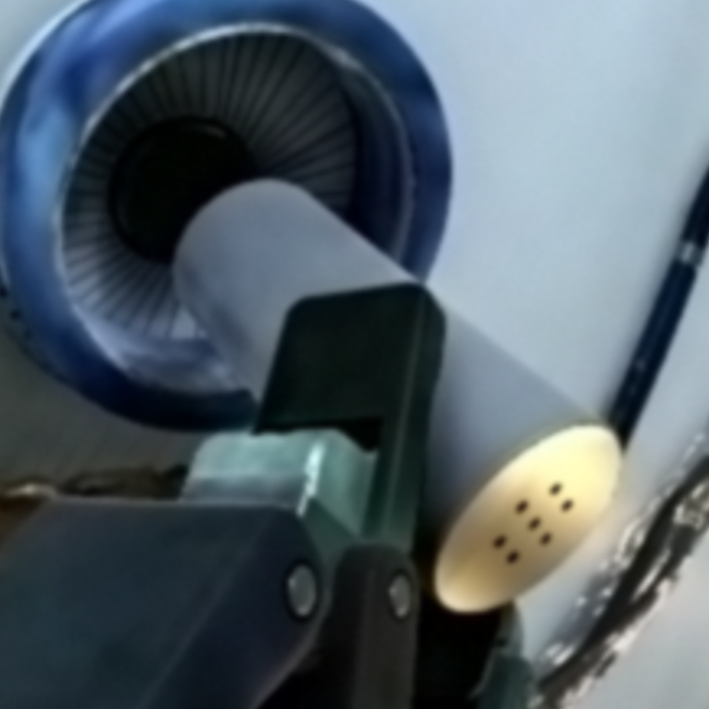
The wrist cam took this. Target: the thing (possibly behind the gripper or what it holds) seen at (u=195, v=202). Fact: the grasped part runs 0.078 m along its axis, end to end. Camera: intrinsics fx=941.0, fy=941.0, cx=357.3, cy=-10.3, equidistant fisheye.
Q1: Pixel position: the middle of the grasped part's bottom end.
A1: [252, 258]

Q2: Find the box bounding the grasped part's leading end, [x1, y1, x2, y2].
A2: [173, 180, 326, 330]

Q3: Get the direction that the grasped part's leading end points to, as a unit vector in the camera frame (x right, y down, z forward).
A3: [-0.53, -0.22, 0.82]

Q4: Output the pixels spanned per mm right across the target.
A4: 4.7

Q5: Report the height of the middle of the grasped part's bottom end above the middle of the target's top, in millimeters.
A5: 22.7

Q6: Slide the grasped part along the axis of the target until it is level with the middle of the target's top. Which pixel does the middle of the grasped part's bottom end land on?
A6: [207, 215]

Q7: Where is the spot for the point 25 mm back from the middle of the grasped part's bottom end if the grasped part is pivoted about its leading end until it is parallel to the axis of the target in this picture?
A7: [315, 315]

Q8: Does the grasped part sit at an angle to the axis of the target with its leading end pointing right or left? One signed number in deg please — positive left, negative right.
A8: 2

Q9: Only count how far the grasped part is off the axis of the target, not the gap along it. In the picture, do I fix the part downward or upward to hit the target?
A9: Fix it upward in the picture.

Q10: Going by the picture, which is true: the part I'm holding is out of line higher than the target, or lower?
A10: lower
